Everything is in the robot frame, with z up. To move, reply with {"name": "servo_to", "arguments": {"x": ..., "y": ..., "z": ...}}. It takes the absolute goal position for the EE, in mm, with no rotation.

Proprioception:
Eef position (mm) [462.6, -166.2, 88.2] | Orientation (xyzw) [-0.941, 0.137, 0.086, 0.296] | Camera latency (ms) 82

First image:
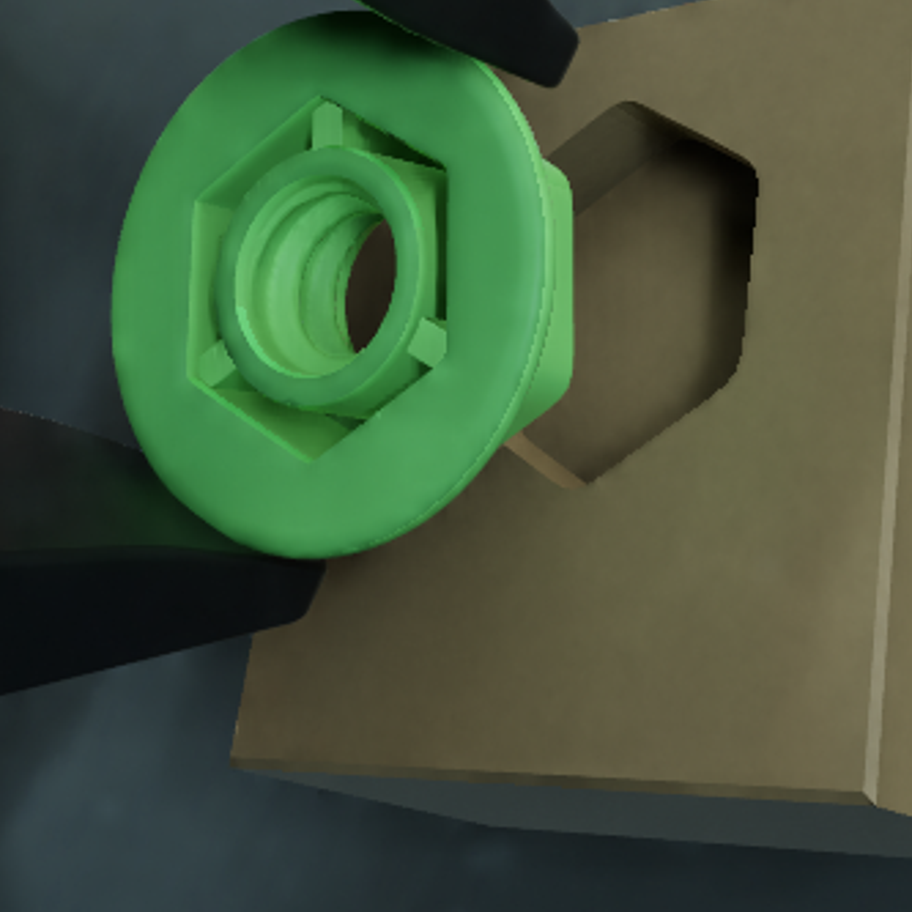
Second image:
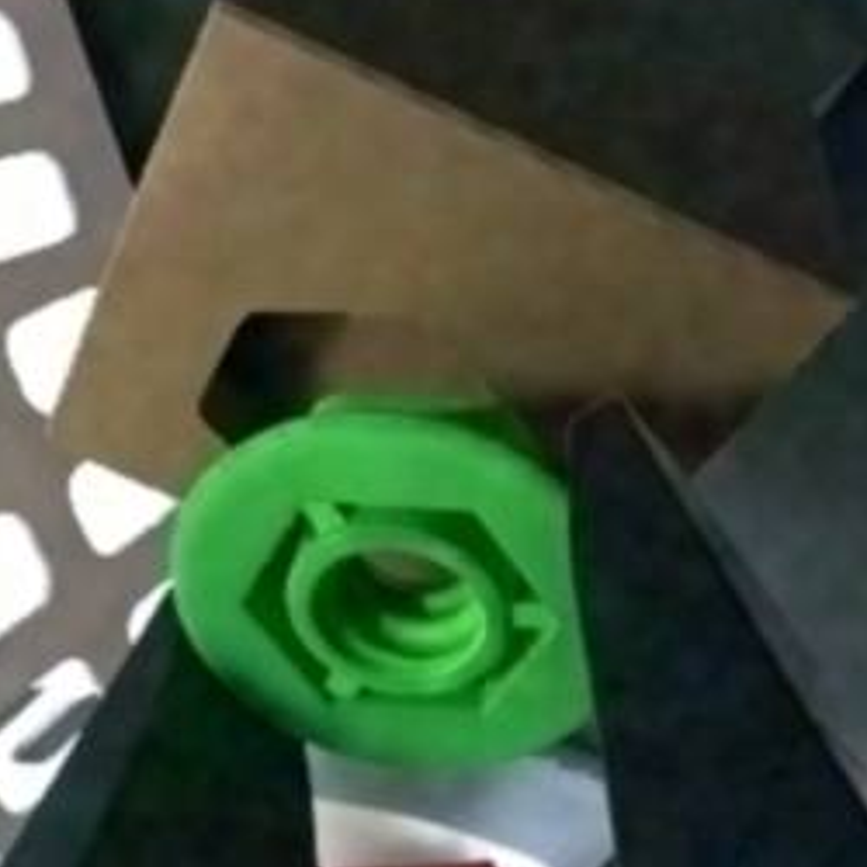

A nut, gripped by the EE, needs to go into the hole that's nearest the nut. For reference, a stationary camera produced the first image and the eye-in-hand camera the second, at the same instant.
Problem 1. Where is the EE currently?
[462.6, -166.2, 88.2]

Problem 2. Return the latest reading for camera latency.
82 ms
